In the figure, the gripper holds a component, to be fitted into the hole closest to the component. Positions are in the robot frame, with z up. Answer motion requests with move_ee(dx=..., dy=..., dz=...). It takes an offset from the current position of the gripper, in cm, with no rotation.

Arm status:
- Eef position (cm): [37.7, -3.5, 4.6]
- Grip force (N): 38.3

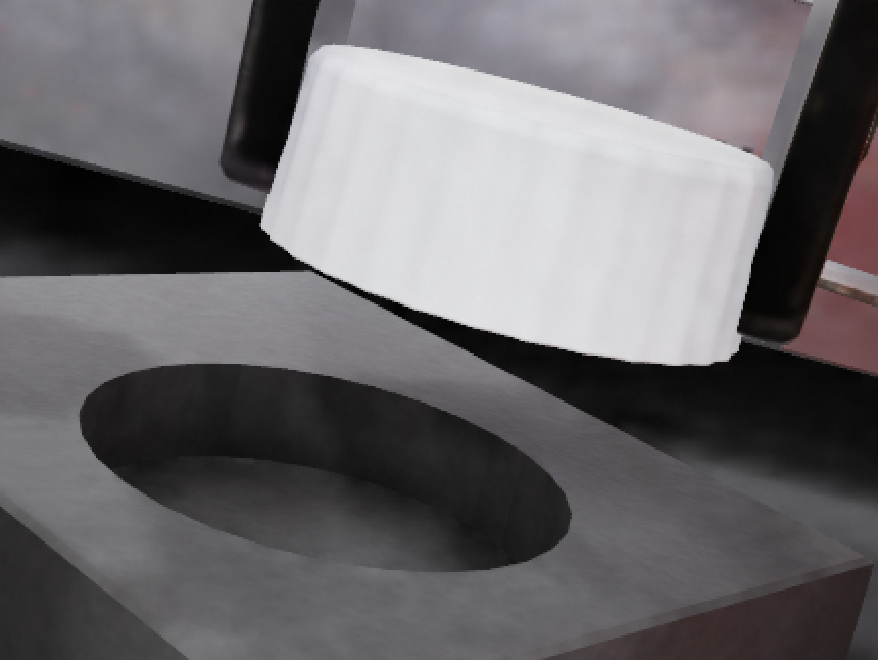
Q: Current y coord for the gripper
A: -3.5
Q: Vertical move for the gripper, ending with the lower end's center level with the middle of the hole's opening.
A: move_ee(dx=0.0, dy=0.0, dz=-2.2)
